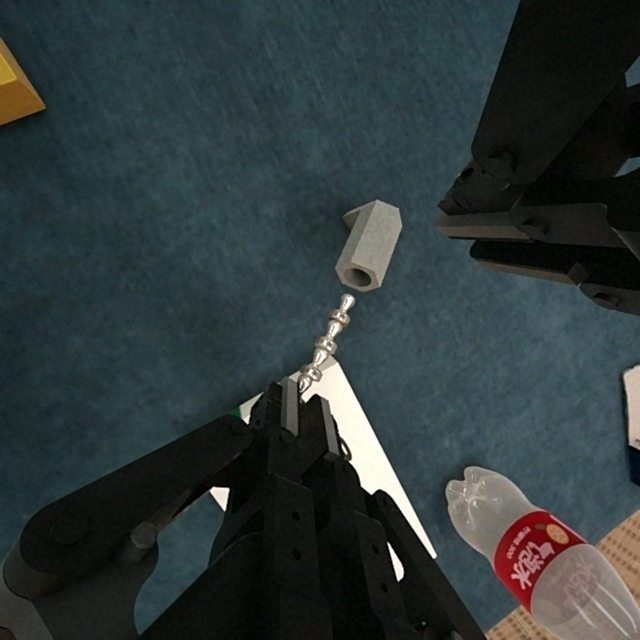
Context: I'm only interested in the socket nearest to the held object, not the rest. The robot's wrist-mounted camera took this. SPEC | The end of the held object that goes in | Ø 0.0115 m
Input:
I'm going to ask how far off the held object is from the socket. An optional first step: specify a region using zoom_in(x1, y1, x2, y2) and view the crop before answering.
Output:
zoom_in(290, 240, 430, 380)
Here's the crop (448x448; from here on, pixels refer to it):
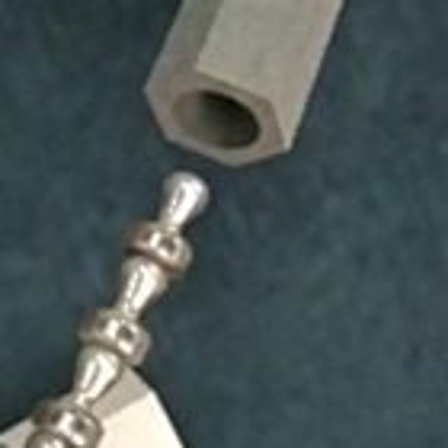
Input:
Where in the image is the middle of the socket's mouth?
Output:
x=215, y=120
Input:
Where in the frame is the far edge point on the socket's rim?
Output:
x=206, y=144
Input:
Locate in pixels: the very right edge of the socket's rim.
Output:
x=259, y=138
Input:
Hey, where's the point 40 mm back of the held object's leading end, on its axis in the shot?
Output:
x=84, y=393
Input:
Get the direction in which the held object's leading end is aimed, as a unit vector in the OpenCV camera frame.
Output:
[0.44, -0.84, 0.30]
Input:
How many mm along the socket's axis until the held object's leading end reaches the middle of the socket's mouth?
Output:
9.3 mm
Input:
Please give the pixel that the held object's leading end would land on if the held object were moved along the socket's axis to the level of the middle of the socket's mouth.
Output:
x=209, y=137
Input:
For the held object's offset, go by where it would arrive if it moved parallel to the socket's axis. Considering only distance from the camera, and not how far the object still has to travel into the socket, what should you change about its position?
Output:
Move it closer to the camera
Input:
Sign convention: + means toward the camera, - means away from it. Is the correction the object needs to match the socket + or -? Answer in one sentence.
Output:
The correction is +.
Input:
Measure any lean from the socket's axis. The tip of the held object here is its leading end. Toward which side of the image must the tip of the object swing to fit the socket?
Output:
Left
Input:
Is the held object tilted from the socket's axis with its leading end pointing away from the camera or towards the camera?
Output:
Towards
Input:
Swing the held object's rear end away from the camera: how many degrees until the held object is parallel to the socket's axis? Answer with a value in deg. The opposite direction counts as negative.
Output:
-7.1
